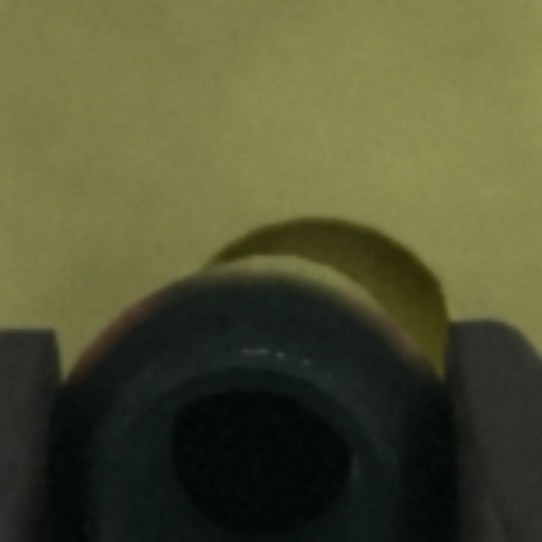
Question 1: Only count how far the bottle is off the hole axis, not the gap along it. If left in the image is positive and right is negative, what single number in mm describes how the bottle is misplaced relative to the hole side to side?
+3.0 mm

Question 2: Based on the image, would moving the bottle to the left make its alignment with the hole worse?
Yes

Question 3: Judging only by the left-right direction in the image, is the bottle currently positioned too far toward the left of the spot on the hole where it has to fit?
Yes

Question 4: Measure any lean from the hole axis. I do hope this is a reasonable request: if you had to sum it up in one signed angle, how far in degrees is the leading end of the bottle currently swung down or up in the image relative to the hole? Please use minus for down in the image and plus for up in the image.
-6.2°

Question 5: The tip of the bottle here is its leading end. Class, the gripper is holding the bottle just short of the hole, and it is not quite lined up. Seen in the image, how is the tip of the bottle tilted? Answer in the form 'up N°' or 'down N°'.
down 6.2°
